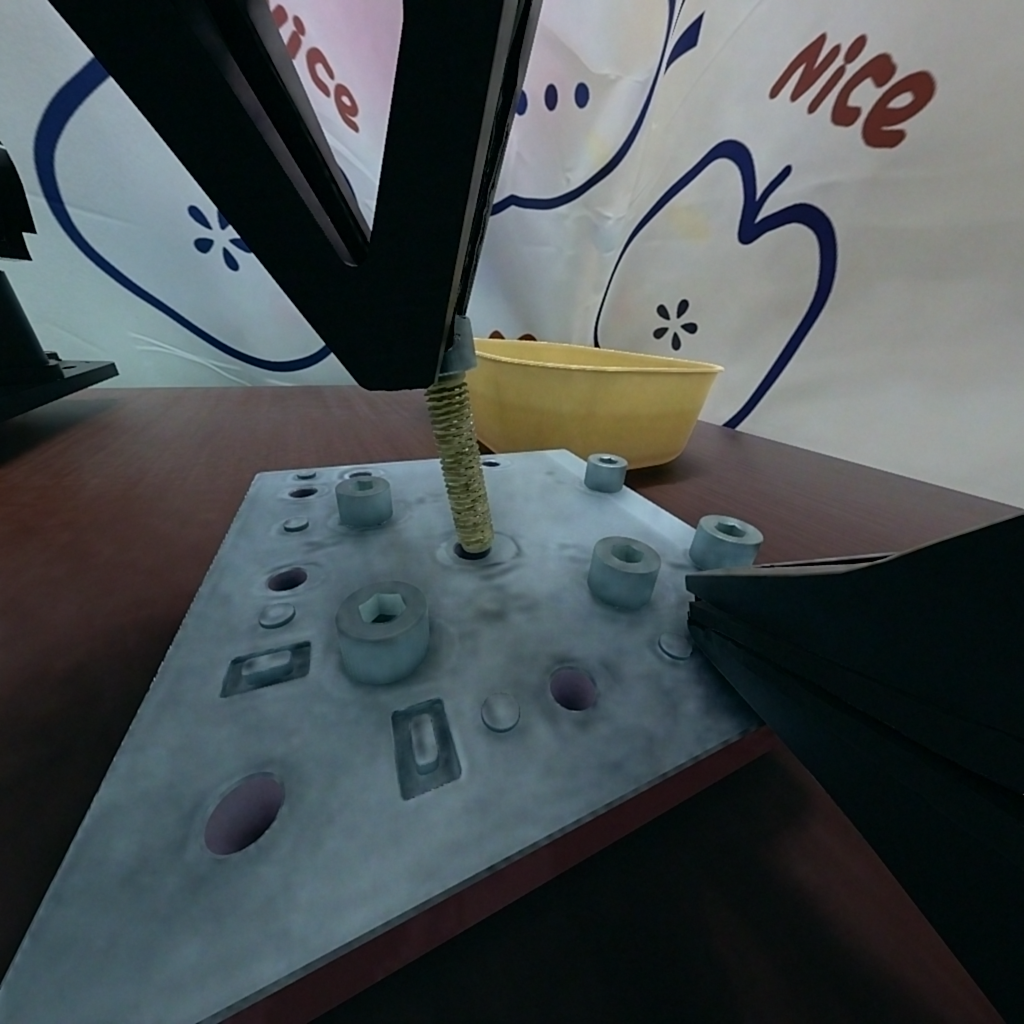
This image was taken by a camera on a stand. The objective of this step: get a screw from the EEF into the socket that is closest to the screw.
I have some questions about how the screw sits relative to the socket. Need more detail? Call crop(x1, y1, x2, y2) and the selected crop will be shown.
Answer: crop(390, 400, 570, 580)
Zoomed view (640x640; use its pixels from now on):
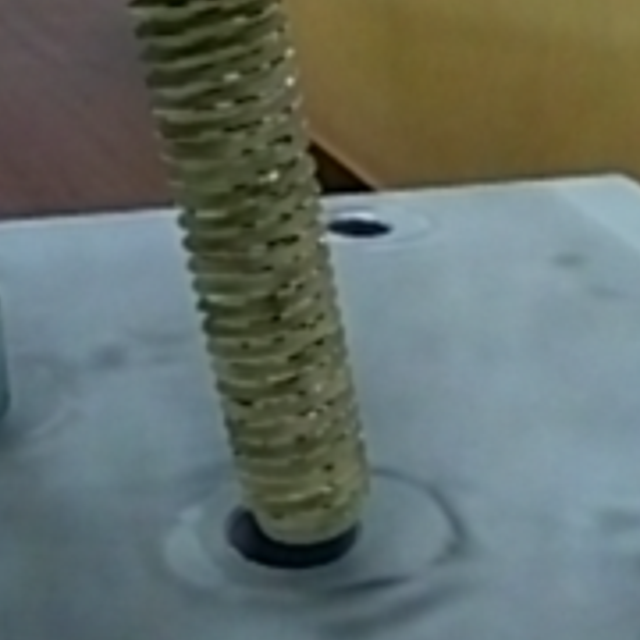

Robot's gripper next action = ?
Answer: Tilt the screw's top 11° right, pivoting on its lower end. Move the screw 1.3 mm left and 2.3 mm away from the camera. Then slide it straight in.
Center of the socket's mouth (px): x=293, y=529
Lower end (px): x=314, y=517
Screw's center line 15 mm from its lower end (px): x=267, y=291
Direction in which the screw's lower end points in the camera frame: [0.13, 0.88, 0.45]
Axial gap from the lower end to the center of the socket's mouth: 2.4 mm
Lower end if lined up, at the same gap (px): x=293, y=497
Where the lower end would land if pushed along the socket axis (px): x=313, y=550
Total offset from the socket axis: 2.7 mm
